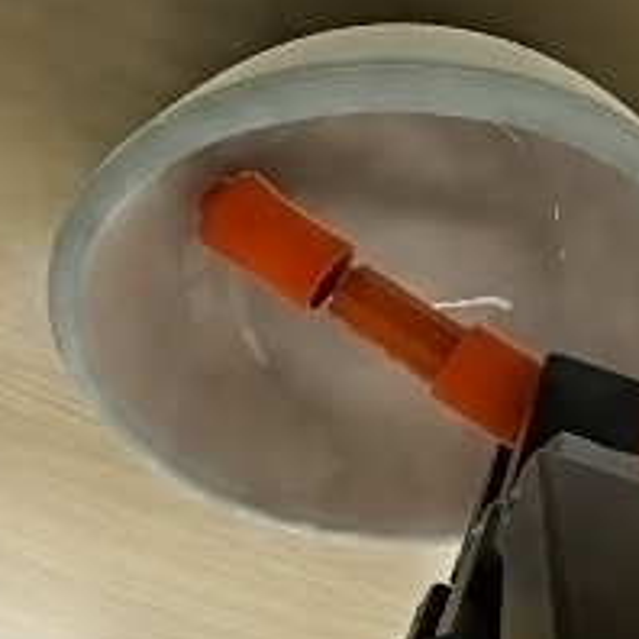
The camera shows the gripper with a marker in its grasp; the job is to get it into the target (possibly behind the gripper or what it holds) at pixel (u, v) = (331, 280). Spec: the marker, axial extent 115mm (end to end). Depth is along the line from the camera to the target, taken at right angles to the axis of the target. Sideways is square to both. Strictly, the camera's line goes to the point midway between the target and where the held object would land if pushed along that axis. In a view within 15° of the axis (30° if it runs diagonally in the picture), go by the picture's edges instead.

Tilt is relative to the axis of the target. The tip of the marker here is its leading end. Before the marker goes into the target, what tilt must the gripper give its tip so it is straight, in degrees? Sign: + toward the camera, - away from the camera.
+7°
